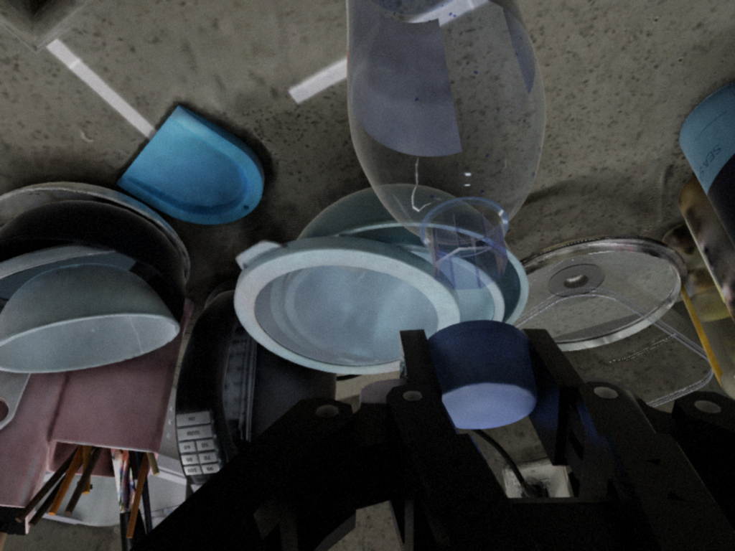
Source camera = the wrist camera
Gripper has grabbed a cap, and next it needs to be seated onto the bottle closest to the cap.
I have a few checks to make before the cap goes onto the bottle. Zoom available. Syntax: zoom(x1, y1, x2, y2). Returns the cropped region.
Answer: zoom(380, 190, 640, 450)
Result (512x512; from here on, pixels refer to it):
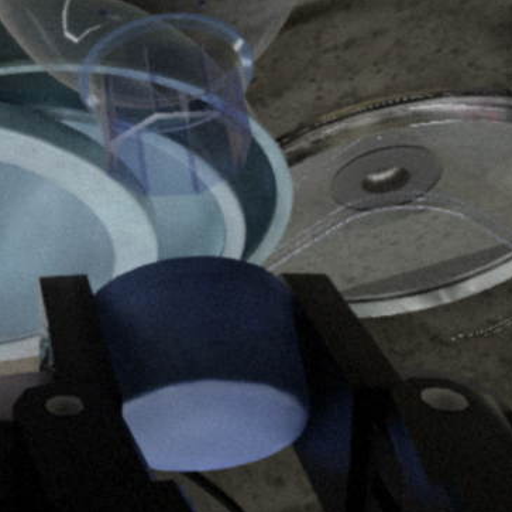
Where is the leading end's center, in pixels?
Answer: [186, 313]
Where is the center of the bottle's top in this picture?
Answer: [178, 155]
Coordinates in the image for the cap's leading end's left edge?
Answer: [85, 325]
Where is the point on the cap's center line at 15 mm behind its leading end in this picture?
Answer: [199, 405]
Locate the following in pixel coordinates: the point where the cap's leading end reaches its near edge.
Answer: [176, 256]
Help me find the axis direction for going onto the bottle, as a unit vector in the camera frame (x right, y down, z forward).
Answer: [-0.02, -0.80, 0.60]
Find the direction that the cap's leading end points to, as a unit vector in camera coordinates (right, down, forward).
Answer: [0.00, -0.78, 0.63]
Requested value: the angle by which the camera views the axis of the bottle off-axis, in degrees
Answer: 54°
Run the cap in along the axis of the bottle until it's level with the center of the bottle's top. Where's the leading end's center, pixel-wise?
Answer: [160, 145]
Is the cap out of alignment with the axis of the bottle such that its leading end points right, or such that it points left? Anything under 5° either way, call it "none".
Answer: none
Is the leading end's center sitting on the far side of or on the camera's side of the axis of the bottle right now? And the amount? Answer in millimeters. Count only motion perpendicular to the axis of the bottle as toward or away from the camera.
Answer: Camera's side, 3.7 mm
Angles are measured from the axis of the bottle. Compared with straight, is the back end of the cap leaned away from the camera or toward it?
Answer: Toward the camera
